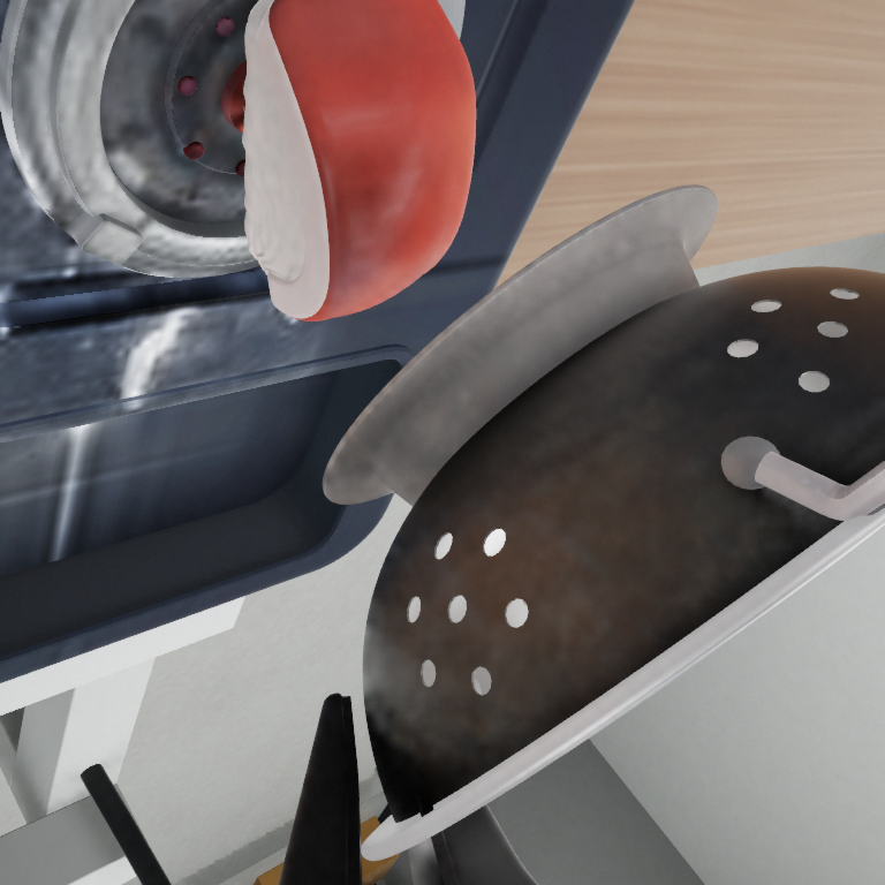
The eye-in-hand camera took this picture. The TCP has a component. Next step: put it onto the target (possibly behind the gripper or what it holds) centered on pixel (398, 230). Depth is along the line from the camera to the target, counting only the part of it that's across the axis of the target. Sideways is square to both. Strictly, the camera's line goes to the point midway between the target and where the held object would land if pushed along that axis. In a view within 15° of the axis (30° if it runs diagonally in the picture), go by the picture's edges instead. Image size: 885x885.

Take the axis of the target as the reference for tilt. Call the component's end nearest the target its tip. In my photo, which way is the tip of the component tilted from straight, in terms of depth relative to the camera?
Toward the camera

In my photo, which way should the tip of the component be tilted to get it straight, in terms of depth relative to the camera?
Away from the camera

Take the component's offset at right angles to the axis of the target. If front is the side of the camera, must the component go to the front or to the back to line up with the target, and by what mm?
To the back, 9.1 mm.

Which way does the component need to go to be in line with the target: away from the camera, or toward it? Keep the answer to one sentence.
It needs to go away from the camera.

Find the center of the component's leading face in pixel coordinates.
(519, 354)

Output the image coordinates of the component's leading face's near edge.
(462, 305)

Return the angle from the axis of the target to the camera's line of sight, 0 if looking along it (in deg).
53.5°

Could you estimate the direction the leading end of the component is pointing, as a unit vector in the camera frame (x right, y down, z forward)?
[-0.58, -0.79, 0.22]

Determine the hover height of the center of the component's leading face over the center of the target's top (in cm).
3.37 cm

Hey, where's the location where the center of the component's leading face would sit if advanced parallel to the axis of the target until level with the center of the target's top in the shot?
(372, 201)

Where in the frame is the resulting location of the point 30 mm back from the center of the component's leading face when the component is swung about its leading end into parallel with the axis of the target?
(681, 524)
